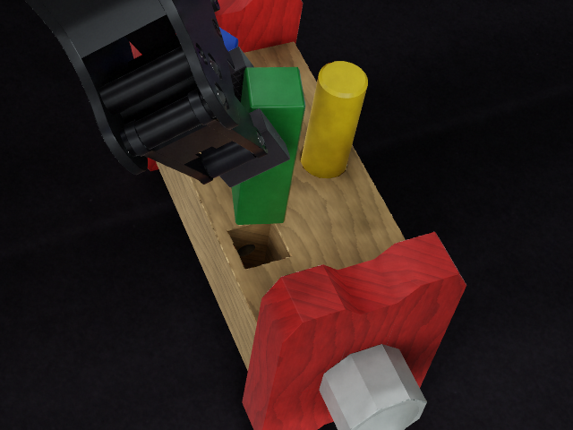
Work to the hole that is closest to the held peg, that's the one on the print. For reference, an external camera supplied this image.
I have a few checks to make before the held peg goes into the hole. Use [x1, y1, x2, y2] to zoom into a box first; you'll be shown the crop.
[140, 80, 400, 340]
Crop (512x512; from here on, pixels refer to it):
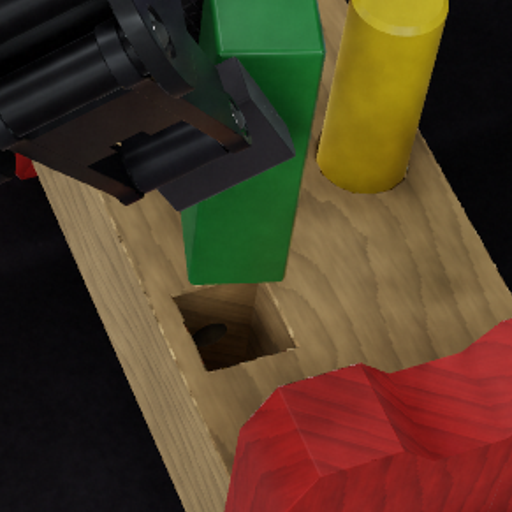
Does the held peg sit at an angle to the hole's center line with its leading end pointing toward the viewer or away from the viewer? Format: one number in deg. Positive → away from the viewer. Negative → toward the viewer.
0
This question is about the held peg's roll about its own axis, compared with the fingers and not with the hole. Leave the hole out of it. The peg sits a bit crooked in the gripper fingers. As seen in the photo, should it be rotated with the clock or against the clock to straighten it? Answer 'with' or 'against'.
against
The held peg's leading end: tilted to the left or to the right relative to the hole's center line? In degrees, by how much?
Right, 1°
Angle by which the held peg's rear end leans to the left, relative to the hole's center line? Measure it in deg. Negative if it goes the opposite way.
1
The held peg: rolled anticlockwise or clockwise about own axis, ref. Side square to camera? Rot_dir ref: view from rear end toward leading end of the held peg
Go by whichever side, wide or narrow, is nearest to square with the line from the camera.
Anticlockwise
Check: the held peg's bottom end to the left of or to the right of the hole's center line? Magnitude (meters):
Left, 0.0024 m
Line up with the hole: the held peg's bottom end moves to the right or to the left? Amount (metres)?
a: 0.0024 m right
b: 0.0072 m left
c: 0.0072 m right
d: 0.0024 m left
a
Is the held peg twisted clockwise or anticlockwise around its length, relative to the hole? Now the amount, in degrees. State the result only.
Clockwise, 16°
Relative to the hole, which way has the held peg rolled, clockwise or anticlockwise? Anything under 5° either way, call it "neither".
Clockwise
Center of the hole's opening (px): [234, 320]
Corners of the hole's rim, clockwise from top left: [172, 295], [260, 271], [297, 346], [208, 371]
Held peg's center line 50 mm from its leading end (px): [263, 31]
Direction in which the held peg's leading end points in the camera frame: [-0.11, 0.58, 0.81]
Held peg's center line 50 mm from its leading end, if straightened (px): [267, 30]
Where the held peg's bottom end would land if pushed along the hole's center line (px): [220, 320]
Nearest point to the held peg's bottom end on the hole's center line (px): [247, 247]
